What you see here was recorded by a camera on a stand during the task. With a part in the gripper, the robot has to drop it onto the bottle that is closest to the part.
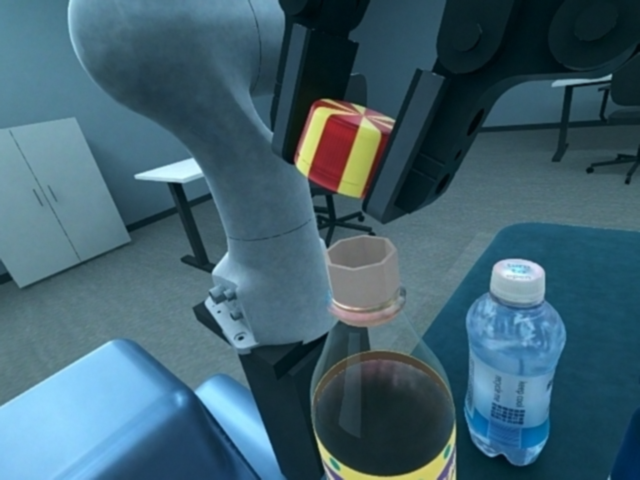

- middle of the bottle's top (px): [359, 250]
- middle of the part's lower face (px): [343, 173]
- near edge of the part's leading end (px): [342, 194]
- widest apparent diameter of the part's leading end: 102 px
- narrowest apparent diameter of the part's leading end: 37 px
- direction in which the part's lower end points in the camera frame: [-0.27, 0.80, 0.54]
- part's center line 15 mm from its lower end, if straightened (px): [336, 123]
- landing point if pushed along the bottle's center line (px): [355, 253]
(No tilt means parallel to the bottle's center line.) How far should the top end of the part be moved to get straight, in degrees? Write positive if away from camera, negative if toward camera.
+9°
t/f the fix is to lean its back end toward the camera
false
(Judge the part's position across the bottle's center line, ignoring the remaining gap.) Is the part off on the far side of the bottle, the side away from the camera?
No
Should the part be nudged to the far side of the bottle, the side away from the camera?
Yes
